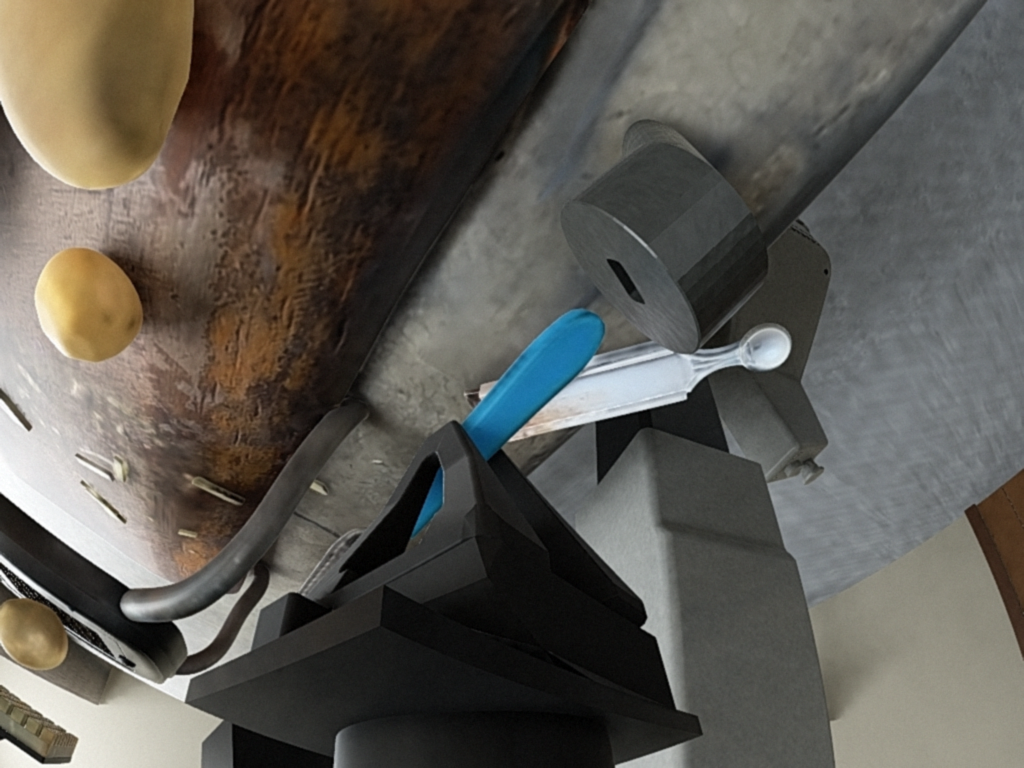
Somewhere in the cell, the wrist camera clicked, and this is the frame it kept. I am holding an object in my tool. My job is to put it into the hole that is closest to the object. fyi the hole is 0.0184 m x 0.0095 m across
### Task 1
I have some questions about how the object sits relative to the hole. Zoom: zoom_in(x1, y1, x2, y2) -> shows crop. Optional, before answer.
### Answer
zoom_in(460, 190, 720, 450)
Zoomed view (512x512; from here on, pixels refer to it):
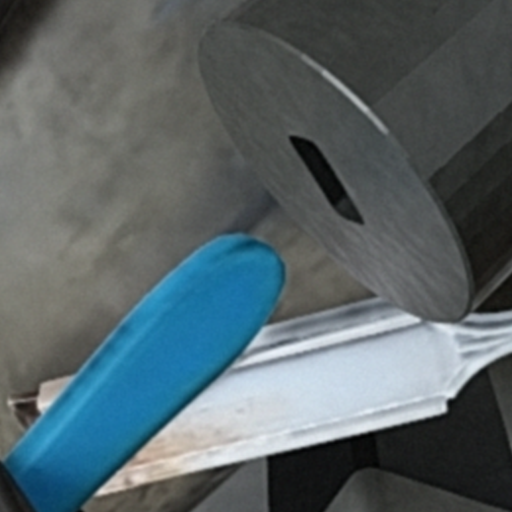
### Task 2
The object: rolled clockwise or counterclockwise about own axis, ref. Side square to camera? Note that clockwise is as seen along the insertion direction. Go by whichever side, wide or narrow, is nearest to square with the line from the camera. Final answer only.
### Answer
clockwise
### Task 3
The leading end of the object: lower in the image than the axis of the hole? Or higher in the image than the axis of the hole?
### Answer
lower
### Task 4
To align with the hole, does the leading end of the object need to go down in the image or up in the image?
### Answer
up
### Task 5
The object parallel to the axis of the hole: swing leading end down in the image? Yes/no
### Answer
yes
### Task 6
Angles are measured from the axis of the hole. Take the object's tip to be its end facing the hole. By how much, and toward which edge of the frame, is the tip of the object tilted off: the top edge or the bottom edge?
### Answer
5° toward the top edge
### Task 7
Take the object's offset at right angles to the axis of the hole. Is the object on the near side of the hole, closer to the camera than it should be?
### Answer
No
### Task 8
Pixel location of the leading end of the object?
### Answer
(268, 246)
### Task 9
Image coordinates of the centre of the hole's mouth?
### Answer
(327, 180)
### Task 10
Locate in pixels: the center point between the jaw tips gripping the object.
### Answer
(6, 500)
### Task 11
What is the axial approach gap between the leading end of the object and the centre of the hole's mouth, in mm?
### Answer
13.0 mm
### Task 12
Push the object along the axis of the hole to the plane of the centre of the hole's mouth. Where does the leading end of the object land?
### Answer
(321, 198)
